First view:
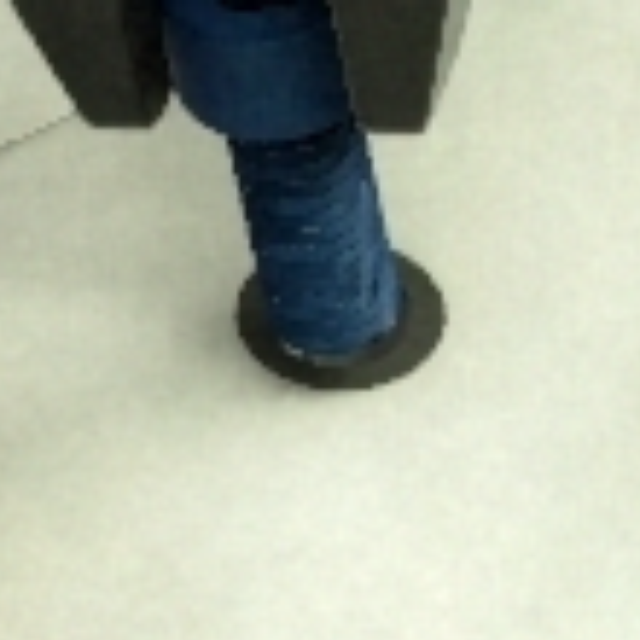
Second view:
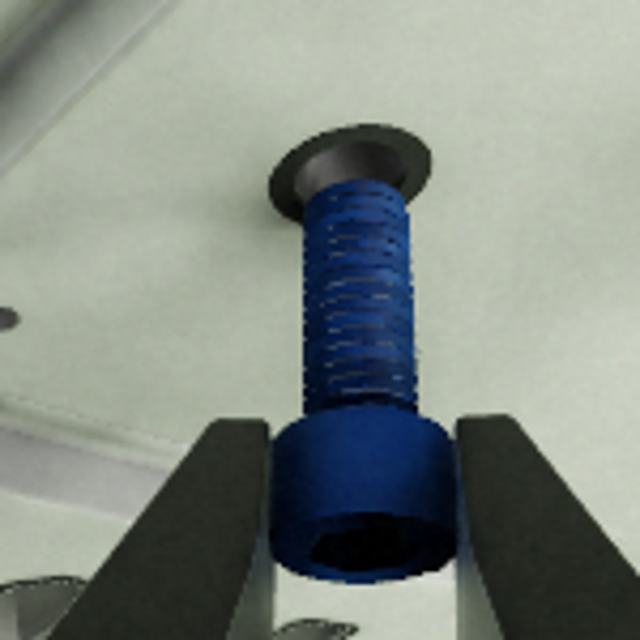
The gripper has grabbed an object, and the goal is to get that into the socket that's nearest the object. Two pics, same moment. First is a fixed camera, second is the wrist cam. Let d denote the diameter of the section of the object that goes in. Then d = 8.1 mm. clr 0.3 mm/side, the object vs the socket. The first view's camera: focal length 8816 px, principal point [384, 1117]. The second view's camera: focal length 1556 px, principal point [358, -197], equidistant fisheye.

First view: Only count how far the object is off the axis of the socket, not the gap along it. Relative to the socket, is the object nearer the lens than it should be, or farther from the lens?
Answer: Nearer

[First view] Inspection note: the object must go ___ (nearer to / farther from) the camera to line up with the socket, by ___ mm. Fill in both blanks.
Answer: Farther from, 2 mm

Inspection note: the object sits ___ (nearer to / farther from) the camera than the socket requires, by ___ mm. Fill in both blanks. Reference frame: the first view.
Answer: Nearer to, 2 mm

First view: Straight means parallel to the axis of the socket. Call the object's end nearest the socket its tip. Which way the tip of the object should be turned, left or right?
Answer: It should be turned to the left.

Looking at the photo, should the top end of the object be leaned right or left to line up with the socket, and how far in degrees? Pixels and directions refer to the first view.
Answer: Right, 10°

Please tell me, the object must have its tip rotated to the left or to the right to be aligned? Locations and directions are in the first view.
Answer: To the left.
